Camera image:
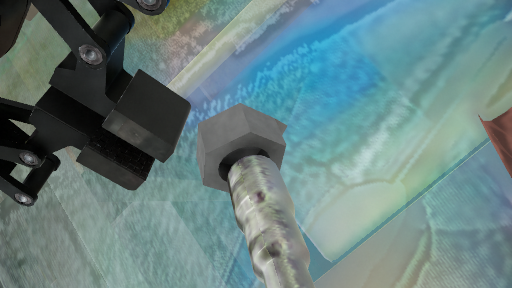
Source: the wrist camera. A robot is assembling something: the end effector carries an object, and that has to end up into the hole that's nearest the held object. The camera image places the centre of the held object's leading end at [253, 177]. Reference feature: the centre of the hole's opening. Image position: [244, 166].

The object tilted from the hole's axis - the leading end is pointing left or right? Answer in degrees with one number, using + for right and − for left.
0.5
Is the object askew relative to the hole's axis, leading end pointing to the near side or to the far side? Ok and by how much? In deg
far side, 18.2°
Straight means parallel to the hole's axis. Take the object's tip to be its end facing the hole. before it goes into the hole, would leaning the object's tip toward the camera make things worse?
no
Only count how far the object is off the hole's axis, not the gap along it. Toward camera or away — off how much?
2.0 mm toward the camera.
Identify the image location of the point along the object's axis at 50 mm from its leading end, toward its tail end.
[277, 251]
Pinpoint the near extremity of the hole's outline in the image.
[238, 148]
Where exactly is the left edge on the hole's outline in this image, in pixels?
[218, 174]
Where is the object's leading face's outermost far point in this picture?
[260, 198]
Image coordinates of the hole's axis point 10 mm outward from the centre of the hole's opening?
[249, 181]
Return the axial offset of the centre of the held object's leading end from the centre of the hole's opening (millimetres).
9.9 mm
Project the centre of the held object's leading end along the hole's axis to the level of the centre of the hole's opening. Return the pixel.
[247, 162]
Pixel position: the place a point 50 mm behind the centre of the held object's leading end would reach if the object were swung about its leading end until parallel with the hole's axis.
[287, 276]
